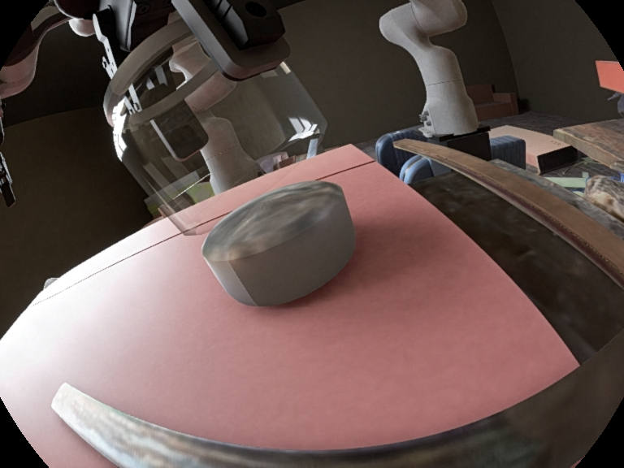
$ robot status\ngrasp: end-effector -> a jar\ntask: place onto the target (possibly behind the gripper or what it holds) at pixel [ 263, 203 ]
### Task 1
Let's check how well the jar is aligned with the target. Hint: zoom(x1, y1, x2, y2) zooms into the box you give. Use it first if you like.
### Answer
zoom(120, 10, 390, 280)
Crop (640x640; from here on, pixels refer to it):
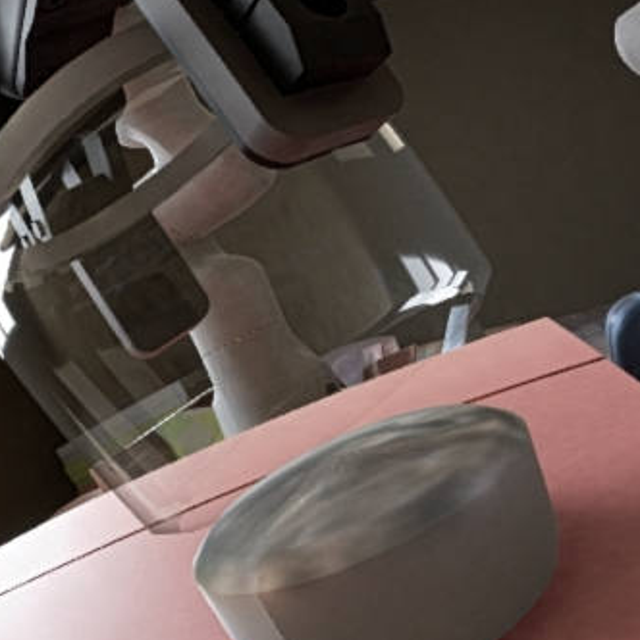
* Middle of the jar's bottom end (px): (321, 399)
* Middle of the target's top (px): (340, 458)
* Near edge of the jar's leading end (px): (341, 439)
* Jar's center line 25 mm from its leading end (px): (237, 291)
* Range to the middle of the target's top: 10.9 cm
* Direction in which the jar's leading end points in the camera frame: [0.54, 0.71, 0.45]
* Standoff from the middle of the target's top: 12 mm
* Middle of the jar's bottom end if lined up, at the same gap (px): (314, 401)
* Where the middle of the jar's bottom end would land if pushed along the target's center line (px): (347, 457)

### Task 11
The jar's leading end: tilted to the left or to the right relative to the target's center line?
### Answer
Right
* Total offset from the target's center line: 2 mm
